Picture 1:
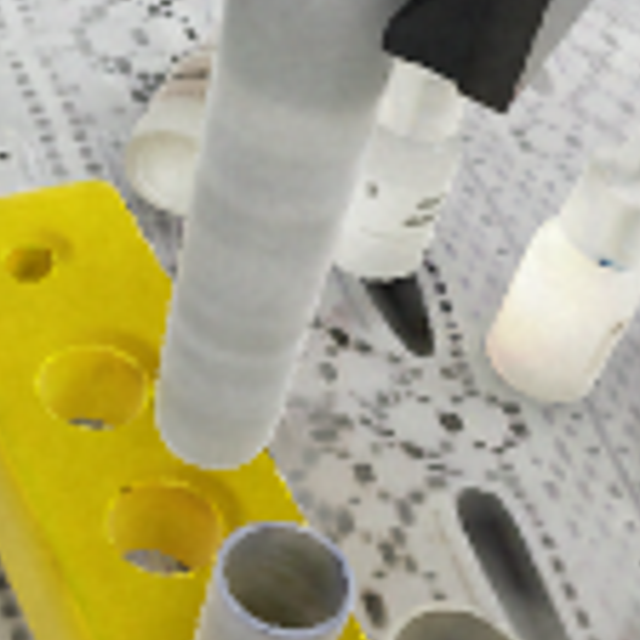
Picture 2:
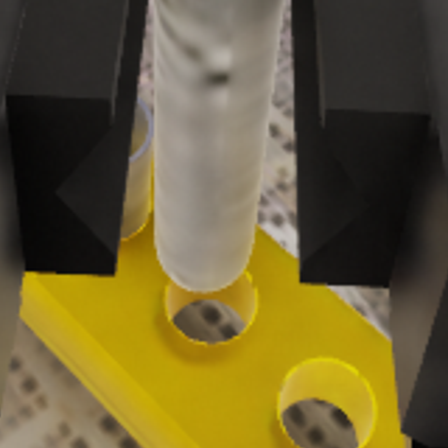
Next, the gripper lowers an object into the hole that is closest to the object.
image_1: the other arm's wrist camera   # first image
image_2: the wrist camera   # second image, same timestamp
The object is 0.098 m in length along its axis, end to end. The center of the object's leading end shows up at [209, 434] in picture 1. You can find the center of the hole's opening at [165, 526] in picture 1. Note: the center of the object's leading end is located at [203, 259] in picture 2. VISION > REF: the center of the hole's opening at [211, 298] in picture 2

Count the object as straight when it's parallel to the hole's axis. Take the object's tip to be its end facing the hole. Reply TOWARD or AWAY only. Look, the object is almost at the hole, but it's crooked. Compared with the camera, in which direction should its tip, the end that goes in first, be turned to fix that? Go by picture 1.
TOWARD
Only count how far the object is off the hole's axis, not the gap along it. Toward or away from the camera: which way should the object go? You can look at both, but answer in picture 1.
Toward the camera
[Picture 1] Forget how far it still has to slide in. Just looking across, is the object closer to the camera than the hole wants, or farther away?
farther away
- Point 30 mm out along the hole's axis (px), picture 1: [199, 389]
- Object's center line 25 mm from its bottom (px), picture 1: [240, 314]
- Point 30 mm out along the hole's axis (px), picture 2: [219, 216]
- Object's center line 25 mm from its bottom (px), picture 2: [208, 171]
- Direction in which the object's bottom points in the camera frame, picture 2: [-0.05, 0.72, 0.69]
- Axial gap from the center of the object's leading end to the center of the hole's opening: 19.7 mm
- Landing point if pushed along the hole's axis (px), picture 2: [198, 311]
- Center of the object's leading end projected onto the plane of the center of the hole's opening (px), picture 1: [186, 521]
